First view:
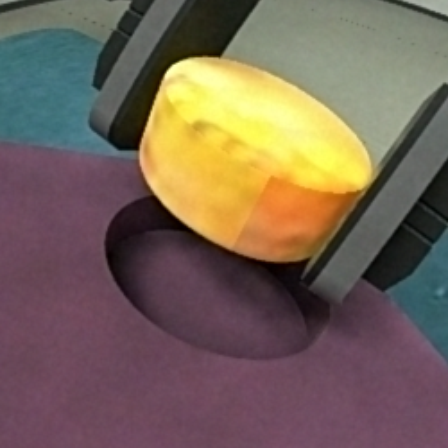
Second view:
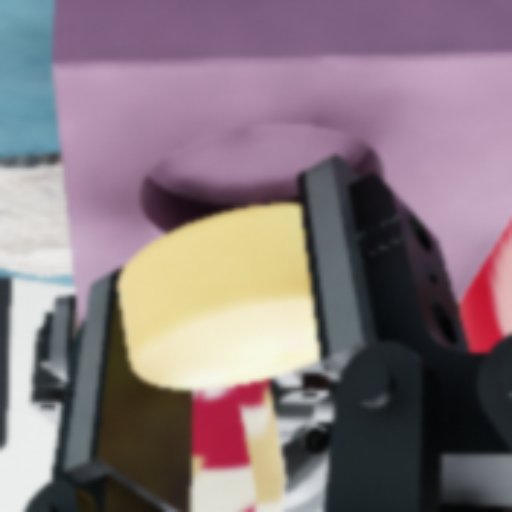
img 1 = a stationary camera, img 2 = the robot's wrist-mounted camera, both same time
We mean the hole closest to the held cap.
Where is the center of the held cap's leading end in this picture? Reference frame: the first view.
(239, 185)

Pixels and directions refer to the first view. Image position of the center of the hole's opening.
(223, 262)

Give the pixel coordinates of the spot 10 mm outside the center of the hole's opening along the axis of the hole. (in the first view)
(243, 219)

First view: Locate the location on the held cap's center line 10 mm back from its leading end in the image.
(262, 142)

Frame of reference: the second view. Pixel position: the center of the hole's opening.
(262, 192)

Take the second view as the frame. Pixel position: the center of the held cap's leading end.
(230, 253)

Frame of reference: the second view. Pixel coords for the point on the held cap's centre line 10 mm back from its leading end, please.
(244, 309)

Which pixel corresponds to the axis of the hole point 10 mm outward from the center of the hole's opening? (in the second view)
(269, 242)

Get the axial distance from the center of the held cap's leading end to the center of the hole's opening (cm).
1.2

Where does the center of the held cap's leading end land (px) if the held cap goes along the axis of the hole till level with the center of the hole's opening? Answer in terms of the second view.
(223, 189)

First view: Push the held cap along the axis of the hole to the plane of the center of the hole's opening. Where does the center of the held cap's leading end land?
(216, 238)

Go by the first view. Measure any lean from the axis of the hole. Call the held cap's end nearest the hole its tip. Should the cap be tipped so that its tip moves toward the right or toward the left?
Its tip should move toward the right.

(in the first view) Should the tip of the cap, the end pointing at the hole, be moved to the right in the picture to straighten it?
Yes

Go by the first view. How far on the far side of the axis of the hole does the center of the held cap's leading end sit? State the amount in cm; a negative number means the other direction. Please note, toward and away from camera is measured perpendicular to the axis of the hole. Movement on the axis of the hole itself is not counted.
+0.7

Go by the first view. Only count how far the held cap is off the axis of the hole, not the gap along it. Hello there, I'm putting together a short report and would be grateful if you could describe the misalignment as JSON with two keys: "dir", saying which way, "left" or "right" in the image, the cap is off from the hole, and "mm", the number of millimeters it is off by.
{"dir": "left", "mm": 3}

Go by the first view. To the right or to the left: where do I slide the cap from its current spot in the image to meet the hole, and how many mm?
To the right, 3 mm

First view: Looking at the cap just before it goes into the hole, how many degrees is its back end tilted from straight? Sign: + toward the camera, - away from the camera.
+8°

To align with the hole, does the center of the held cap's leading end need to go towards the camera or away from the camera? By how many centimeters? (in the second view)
0.3 cm away

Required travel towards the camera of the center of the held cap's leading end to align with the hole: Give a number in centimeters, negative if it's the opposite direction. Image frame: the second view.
-0.3

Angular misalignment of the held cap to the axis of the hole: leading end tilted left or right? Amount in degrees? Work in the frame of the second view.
8 deg left

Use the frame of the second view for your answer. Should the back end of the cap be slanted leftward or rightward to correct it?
It should be slanted leftward.
